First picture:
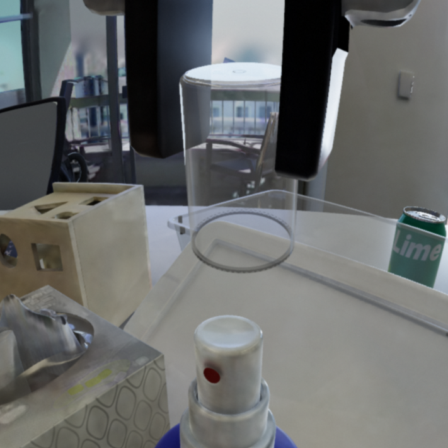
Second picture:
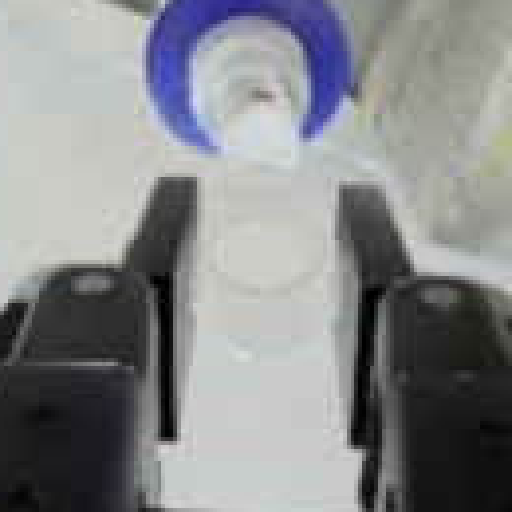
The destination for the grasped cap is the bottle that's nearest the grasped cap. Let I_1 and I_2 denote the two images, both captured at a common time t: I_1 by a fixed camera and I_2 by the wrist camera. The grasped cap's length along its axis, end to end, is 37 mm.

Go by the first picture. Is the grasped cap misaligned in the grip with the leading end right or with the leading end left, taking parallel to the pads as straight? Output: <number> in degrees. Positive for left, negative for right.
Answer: -1
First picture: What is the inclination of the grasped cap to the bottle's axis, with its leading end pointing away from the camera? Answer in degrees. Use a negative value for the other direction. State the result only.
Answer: 15
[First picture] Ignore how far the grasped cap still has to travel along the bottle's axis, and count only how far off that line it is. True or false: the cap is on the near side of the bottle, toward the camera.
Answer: False
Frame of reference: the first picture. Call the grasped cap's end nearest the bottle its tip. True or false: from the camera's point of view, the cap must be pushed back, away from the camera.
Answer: False
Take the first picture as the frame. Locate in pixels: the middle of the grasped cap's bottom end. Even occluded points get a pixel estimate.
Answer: (242, 239)
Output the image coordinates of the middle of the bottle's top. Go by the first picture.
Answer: (228, 331)
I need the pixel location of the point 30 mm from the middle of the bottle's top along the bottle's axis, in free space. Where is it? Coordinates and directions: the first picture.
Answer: (230, 204)
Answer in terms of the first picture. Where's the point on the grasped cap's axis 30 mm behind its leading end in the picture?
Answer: (240, 107)
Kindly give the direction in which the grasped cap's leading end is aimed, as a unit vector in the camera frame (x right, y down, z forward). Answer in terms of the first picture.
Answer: [0.06, 0.70, 0.71]
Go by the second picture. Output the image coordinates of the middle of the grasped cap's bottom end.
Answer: (263, 230)
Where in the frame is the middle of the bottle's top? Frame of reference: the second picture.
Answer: (259, 146)
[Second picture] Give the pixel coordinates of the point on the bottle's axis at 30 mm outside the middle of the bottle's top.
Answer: (269, 215)
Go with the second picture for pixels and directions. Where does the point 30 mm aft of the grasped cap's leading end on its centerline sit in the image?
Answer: (265, 275)
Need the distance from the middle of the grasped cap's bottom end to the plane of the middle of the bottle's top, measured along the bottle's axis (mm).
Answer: 20 mm
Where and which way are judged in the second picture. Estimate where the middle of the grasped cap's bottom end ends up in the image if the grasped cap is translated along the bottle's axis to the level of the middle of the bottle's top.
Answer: (258, 184)
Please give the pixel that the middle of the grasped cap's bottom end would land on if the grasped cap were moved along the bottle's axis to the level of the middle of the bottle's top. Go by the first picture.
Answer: (240, 315)
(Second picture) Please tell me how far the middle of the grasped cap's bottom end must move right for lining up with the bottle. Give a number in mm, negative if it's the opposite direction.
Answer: 1
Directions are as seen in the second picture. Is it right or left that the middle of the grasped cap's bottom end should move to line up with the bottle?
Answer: Right
